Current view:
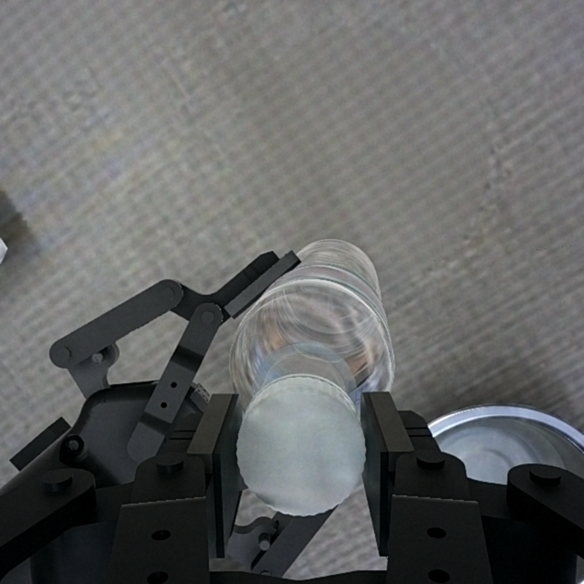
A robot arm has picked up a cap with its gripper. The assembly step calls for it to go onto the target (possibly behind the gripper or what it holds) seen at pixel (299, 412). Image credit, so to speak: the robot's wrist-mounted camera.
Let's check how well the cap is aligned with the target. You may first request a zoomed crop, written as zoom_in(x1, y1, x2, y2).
zoom_in(200, 330, 420, 550)
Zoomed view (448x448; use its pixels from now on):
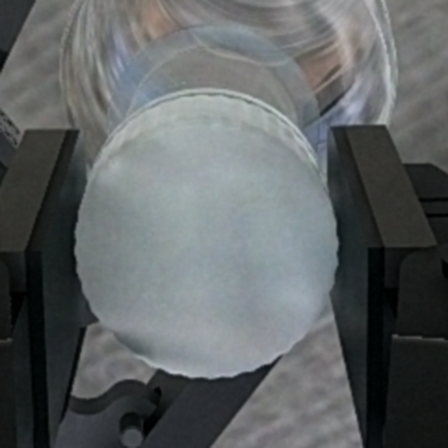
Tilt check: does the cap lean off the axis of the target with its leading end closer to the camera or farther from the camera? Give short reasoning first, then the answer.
Leading end at (206, 211)
10 mm back along its center line: (205, 234)
If it were straight, that would be at (199, 245)
The difference has a component of 12.0 px closer to the camera
At about 8.0 px/mm, that's 12.0 / 8.0 = 1.5 mm
Its back end leans asin(1.5 / 10) = 9° that way, so its leading end points farther from the camera
Answer: farther
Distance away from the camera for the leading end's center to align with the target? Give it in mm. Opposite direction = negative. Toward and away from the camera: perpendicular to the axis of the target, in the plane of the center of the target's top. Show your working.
Leading end at (206, 211), target at (203, 168)
Gap along the axis ≈ 14.2 mm
Pushed straight on, it lands at (215, 168)
Its miss has a component of 2.4 px closer to the camera
Scale that way ≈ 6.97 px/mm
Offset = 2.4 / 6.97 = 0.3 mm
Answer: 0.3
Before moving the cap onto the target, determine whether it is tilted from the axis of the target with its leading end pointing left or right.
left
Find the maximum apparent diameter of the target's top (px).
185
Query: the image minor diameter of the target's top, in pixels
172
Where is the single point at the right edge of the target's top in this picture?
(294, 189)
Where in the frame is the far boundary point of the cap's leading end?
(181, 330)
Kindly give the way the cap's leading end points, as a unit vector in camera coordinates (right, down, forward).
[0.03, -0.04, 1.00]
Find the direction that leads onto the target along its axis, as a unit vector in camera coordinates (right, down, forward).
[0.10, -0.18, 0.98]
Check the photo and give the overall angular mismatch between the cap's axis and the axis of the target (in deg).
9
